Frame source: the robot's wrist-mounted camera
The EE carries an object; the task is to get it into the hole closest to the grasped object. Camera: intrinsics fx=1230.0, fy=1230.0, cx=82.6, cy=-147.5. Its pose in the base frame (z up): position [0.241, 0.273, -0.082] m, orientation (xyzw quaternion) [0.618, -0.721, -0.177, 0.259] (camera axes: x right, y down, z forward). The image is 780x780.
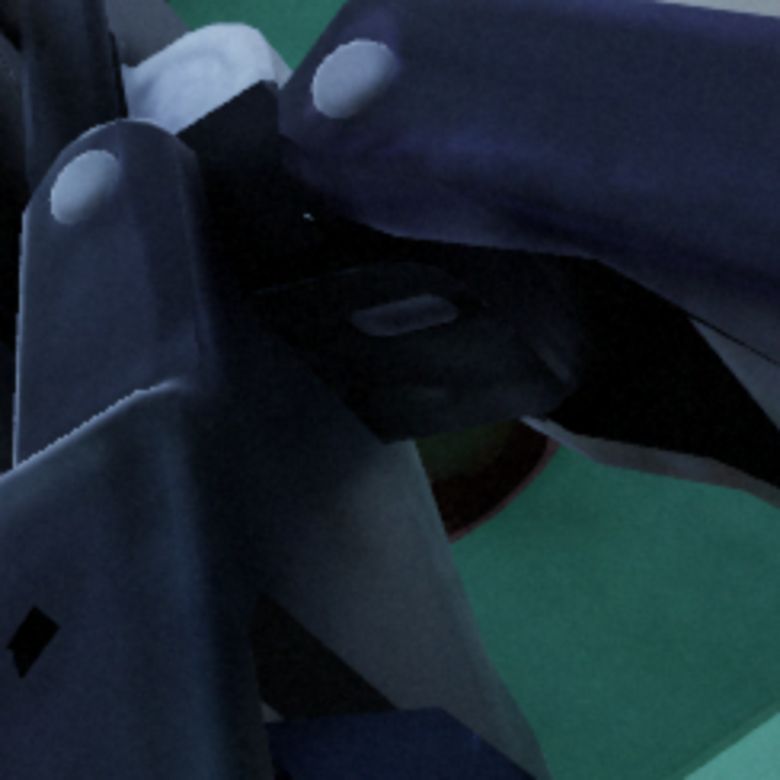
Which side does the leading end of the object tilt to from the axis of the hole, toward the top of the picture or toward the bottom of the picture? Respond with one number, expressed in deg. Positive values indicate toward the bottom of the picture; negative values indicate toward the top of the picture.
7

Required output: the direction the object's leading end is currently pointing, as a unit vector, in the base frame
[-0.86, -0.50, 0.11]

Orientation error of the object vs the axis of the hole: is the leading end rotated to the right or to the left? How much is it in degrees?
2 degrees left

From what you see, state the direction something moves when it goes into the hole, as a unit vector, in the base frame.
[-0.83, -0.56, 0.00]

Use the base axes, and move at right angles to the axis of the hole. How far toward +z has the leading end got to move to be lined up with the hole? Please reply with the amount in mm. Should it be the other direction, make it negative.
1

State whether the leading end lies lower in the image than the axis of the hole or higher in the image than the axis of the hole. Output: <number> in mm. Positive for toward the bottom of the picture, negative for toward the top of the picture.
-2

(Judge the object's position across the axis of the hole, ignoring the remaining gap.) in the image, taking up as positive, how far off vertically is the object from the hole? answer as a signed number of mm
+2 mm

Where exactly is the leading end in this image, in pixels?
[487, 462]

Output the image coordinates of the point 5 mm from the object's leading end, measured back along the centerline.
[470, 445]

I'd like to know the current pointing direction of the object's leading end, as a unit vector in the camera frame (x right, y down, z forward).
[0.60, 0.66, 0.45]

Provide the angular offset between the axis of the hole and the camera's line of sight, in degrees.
29

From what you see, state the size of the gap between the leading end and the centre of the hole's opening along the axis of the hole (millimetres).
1

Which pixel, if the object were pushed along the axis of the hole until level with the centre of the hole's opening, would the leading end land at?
[490, 464]

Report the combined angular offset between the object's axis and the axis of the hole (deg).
7
